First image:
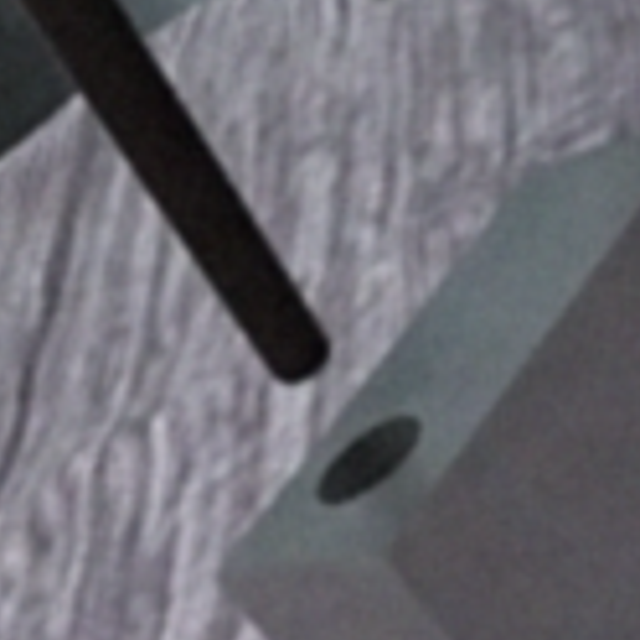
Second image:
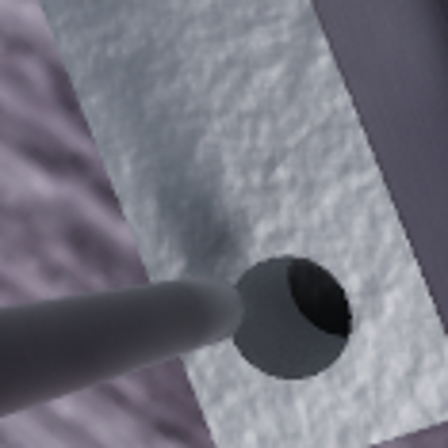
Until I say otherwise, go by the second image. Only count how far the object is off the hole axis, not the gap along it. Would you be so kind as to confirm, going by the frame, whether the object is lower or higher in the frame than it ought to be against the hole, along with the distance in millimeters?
Higher, 1 mm

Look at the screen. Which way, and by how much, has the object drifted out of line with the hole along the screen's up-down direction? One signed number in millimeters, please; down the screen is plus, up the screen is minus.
-1 mm

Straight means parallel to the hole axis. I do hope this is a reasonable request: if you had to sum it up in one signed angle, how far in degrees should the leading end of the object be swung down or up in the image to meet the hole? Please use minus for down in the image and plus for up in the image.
+5°

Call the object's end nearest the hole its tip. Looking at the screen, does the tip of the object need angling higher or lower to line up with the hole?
Higher

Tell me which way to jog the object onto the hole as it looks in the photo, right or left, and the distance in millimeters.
Right, 3 millimeters
